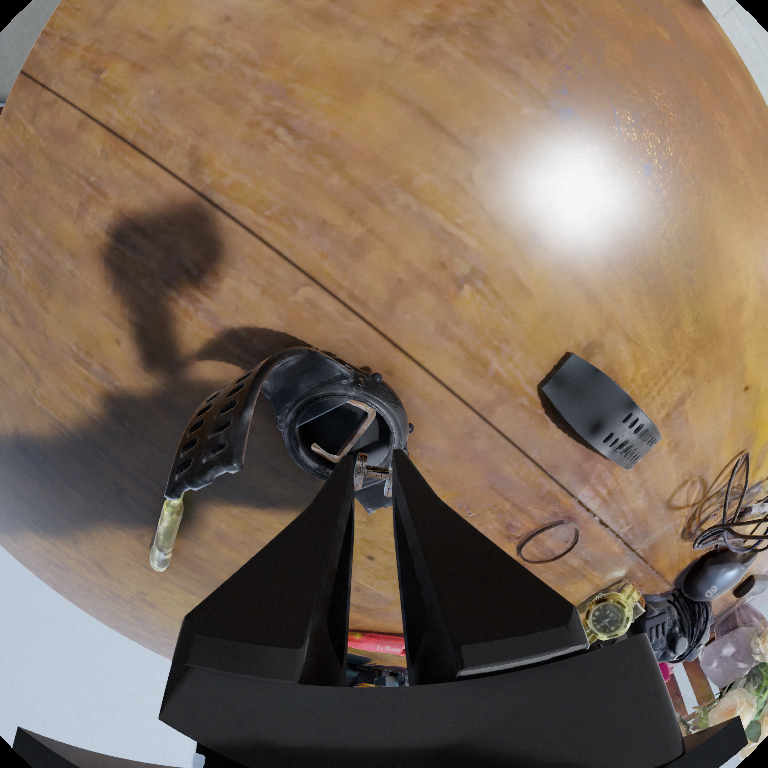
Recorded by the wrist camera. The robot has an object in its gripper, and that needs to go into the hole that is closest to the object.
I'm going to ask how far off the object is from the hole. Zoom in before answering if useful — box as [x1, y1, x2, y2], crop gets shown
[240, 270, 560, 590]
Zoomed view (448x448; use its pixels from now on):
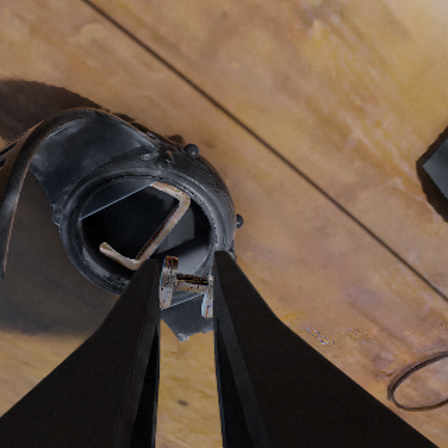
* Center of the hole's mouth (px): (143, 239)
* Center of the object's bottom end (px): (189, 283)
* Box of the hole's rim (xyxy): [76, 179, 212, 289]
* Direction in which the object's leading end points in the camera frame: [-0.03, -0.35, 0.94]
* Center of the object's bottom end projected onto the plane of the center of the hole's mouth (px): (191, 239)
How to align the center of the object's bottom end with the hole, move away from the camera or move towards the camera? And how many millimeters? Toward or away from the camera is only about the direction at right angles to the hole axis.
2 mm away
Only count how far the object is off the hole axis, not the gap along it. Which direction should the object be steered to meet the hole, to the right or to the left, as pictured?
It should be steered to the left.
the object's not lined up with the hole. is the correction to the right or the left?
to the left
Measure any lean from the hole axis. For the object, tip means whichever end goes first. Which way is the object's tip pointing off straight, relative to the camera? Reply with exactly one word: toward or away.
away
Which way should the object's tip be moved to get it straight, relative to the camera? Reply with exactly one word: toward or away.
toward
